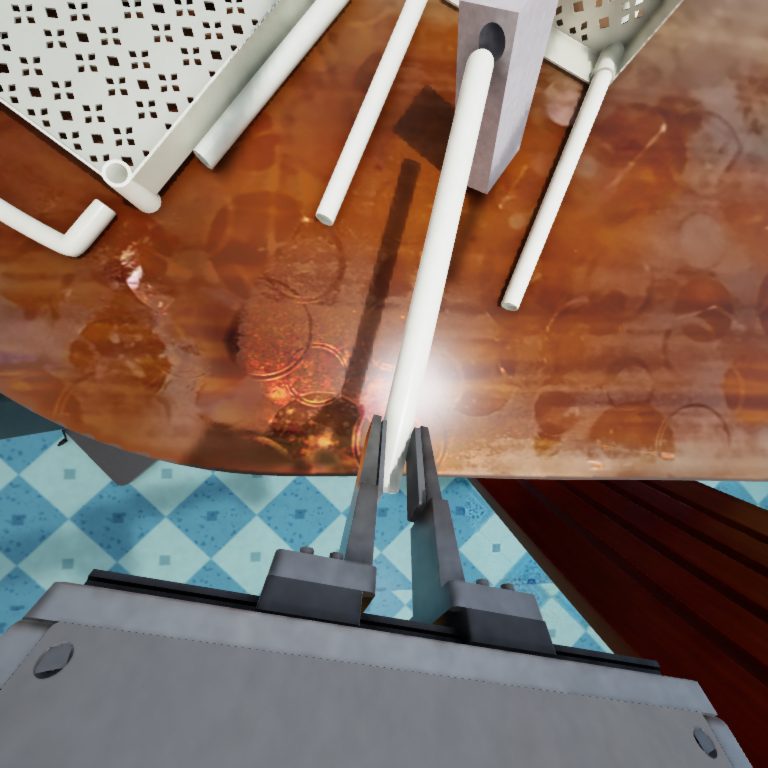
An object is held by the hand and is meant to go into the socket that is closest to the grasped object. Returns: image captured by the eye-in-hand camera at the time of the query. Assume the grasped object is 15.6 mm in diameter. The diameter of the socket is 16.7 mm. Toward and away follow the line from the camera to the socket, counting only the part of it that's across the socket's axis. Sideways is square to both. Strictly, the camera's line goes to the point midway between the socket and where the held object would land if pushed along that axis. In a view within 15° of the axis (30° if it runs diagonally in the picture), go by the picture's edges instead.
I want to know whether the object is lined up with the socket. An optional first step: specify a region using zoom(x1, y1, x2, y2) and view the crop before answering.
zoom(370, 0, 550, 180)
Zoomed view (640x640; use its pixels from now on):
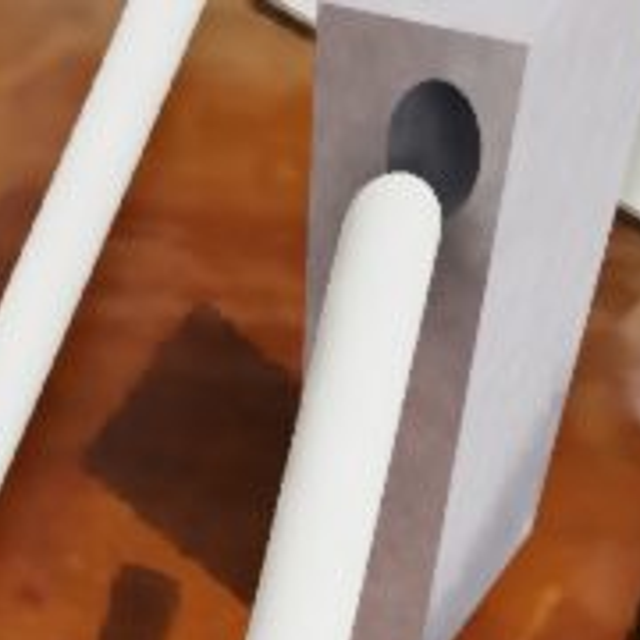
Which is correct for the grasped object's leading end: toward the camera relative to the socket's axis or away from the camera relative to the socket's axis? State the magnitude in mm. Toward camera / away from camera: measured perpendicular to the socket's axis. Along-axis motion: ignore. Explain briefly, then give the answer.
Leading end at (390, 232), socket at (432, 154)
Gap along the axis ≈ 9.3 mm
Pushed straight in, it lands at (422, 189)
Its miss has a component of 28.9 px away from the camera
Scale that way ≈ 7.01 px/mm
Offset = 28.9 / 7.01 = 4.1 mm
Answer: away, 4.1 mm
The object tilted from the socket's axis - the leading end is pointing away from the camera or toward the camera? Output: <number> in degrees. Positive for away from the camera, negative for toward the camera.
11
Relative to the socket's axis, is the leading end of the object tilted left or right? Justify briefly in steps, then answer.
Leading end at (390, 232)
50 mm back along its center line: (327, 507)
If it were straight, that would be at (215, 466)
The difference has a component of 115.9 px right
At about 6.88 px/mm, that's 115.9 / 6.88 = 16.8 mm
Its tail end leans asin(16.8 / 50) = 20° that way, so its leading end points left
Answer: left
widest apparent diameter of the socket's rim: 143 px
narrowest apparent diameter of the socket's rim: 96 px
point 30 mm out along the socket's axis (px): (325, 296)
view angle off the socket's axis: 39 degrees
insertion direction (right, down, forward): [0.58, -0.81, 0.05]
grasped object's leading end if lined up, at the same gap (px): (399, 198)
